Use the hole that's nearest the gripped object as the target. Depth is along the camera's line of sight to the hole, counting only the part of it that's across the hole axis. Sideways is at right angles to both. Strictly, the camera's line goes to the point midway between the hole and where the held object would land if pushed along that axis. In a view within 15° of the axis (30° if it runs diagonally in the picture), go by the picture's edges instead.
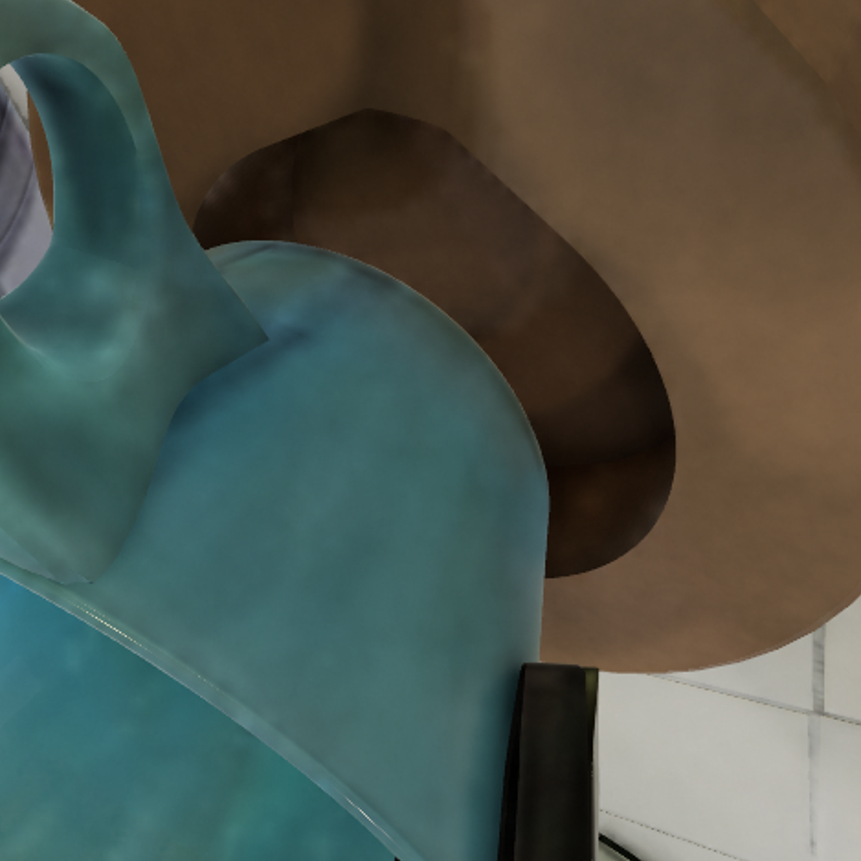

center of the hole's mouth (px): (410, 404)
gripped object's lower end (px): (337, 453)
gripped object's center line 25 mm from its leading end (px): (253, 563)
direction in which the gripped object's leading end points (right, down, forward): [0.39, -0.67, 0.63]
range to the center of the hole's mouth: 13.0 cm
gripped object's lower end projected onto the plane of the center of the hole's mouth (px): (376, 402)
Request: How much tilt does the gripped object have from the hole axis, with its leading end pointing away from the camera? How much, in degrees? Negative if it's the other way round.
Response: +11
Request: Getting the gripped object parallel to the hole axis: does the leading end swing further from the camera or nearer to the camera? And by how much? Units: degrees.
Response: nearer, 11 degrees
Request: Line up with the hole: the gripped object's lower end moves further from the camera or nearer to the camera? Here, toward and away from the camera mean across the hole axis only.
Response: nearer
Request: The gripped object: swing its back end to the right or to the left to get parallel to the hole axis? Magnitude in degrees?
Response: 0 degrees
